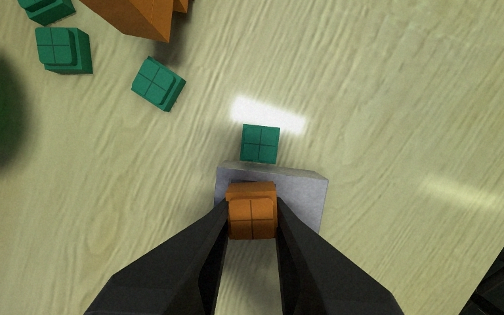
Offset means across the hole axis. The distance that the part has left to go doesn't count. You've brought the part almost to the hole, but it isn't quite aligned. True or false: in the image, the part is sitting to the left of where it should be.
False
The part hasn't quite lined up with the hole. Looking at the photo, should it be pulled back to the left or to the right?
It should be pulled back to the left.
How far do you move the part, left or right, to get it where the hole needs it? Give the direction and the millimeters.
2.2 mm left
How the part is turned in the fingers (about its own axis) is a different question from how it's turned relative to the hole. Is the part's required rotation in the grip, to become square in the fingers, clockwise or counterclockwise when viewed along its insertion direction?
Clockwise
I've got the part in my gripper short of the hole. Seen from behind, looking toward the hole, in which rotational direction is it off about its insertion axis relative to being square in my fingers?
Counter-clockwise
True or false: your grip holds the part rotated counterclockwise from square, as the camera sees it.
True
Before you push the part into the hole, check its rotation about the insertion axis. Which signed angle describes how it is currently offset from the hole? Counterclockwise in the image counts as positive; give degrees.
+10°
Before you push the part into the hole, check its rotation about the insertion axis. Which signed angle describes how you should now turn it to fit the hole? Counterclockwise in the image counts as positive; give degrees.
-10°
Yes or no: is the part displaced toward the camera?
Yes
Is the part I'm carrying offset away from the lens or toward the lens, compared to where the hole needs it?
It's offset toward the lens.
